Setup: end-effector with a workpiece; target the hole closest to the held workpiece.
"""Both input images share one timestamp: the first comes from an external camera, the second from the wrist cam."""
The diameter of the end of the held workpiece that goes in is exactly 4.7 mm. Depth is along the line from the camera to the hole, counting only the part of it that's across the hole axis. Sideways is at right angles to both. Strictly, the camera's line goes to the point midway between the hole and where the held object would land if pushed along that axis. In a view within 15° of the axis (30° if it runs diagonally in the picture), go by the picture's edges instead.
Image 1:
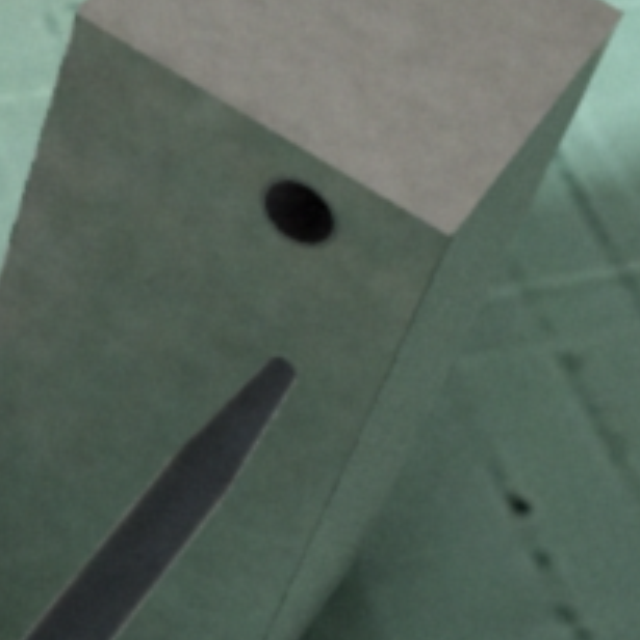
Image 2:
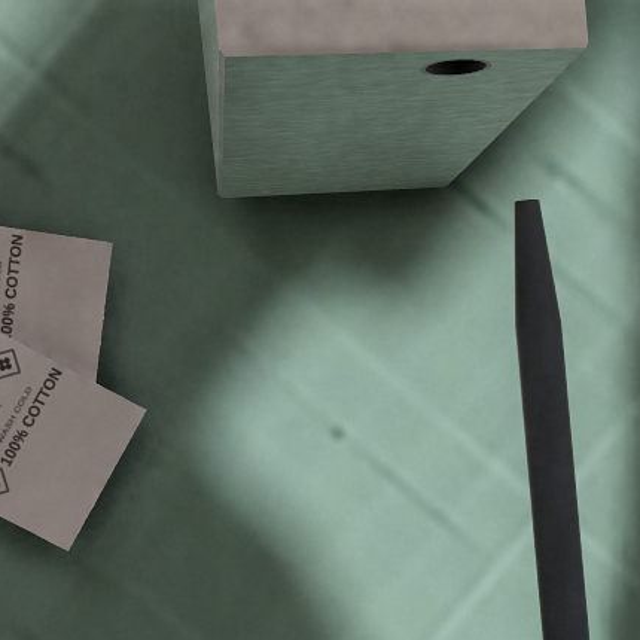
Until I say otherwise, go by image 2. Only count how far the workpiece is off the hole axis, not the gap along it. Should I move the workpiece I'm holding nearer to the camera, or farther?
I should move it nearer.

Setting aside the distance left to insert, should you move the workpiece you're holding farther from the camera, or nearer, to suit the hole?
Nearer

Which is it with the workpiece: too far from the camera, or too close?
Too far from the camera, 3.3 mm.

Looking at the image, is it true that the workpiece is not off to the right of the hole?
No

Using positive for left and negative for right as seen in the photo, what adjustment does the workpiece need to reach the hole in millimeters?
+5.6 mm

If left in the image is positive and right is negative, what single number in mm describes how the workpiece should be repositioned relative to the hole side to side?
+5.6 mm
